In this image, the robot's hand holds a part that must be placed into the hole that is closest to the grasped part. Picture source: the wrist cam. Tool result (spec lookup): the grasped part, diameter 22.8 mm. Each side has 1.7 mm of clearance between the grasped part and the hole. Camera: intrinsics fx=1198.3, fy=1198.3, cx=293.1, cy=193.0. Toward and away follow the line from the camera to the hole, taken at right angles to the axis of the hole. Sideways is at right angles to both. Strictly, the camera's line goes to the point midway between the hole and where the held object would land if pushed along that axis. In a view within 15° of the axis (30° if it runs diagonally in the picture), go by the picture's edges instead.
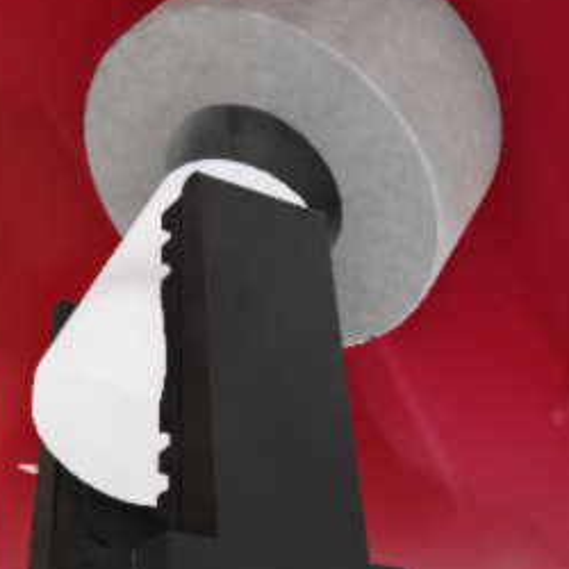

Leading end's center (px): [239, 237]
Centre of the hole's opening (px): [251, 192]
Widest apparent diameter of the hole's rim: 198 px
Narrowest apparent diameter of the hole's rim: 144 px
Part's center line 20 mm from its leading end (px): [167, 356]
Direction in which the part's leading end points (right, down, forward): [0.35, -0.60, 0.72]
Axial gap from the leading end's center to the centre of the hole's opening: 12.9 mm
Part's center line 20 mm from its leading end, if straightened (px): [151, 342]
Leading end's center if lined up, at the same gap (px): [202, 249]
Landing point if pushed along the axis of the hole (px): [286, 181]
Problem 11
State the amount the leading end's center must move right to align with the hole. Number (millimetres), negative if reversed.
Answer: -2.5
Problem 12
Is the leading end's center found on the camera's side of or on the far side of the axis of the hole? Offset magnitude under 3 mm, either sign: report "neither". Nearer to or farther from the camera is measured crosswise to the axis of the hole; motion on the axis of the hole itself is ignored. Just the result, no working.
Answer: Camera's side
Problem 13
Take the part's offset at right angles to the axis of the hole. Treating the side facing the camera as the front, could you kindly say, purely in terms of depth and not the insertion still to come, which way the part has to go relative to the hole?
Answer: Toward the back
